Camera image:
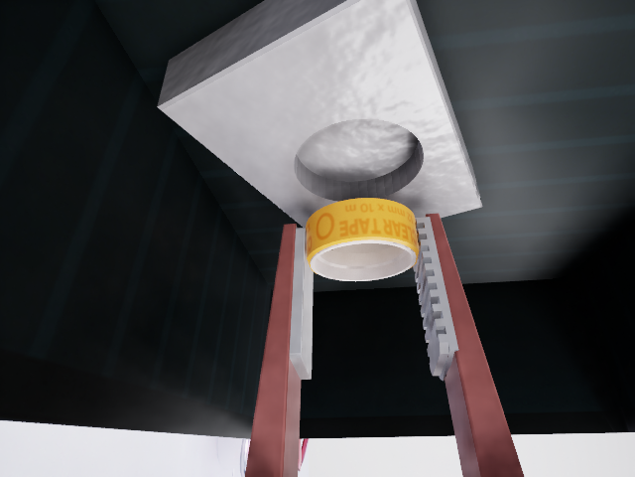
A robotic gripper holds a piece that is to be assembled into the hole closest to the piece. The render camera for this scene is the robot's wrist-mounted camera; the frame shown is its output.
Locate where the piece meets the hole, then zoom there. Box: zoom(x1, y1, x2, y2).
zoom(240, 40, 490, 290)
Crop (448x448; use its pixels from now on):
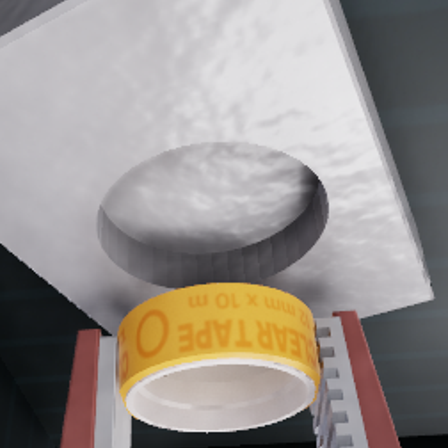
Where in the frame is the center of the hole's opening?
(211, 226)
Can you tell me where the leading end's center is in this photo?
(214, 329)
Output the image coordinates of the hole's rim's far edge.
(215, 290)
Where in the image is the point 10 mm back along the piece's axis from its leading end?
(218, 381)
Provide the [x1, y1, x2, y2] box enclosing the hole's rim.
[96, 141, 328, 290]
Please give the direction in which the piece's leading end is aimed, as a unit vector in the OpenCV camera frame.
[-0.02, -0.90, 0.43]
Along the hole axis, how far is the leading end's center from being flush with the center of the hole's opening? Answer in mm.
6.1 mm
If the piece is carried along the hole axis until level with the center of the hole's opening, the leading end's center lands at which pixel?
(212, 301)
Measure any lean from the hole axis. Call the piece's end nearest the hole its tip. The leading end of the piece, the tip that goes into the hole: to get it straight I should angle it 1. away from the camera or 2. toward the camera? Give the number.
1
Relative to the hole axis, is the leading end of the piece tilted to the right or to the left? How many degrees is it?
0 degrees
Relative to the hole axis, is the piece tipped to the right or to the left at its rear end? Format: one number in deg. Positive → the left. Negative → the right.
0
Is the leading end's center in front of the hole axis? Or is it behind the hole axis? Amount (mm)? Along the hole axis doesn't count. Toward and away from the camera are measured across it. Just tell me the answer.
21.3 mm behind
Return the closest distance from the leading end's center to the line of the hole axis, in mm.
21.4
